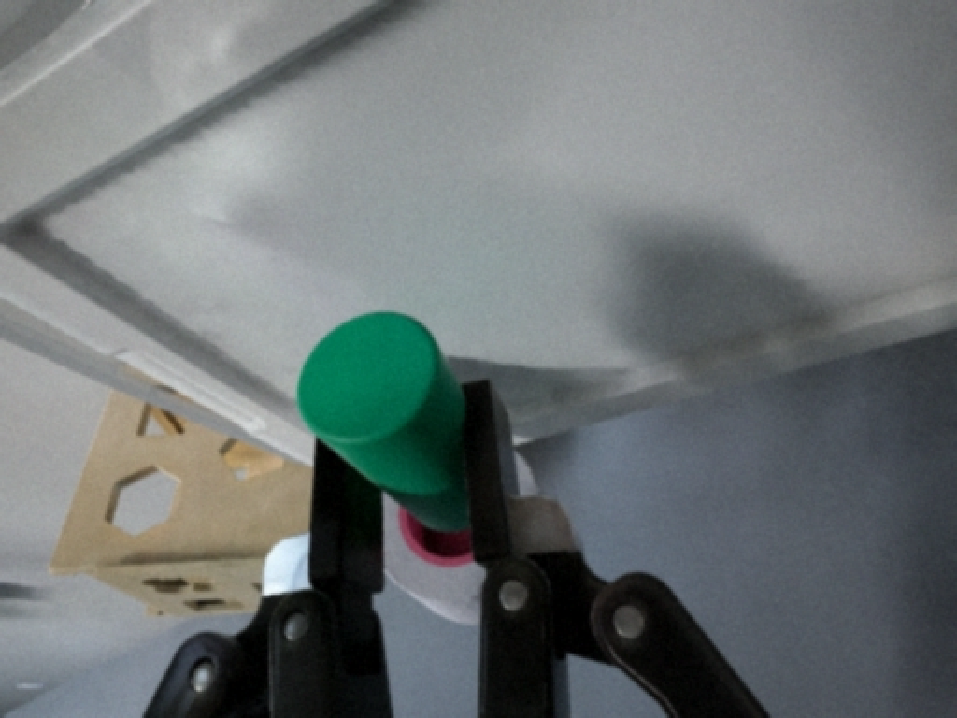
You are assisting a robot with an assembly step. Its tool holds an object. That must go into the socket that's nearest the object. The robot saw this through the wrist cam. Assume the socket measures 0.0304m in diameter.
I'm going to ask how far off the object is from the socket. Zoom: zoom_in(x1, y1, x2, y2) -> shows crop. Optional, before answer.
zoom_in(310, 230, 650, 570)
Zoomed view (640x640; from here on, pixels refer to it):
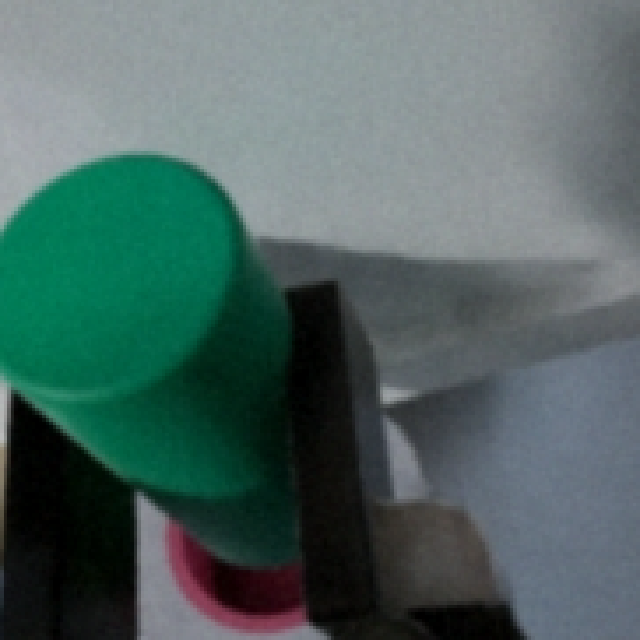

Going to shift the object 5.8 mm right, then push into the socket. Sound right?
Not yet. That move goes the wrong way. Tilt the object's back end 3° right, pivoting on its leading end. Move the object 5.8 mm left. Then push it straight in.

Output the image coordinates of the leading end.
[272, 472]

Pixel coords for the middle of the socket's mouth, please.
[268, 522]

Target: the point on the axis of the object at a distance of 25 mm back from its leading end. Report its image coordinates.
[218, 407]

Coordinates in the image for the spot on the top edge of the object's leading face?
[273, 382]

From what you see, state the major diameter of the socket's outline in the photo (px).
184 px

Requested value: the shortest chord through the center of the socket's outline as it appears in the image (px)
169 px

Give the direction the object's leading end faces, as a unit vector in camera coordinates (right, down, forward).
[0.24, 0.51, 0.82]

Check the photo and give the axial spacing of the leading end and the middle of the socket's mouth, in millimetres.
23.6 mm

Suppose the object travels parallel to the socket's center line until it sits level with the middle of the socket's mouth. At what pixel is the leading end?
[302, 523]

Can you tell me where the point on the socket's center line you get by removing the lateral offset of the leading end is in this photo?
[234, 471]
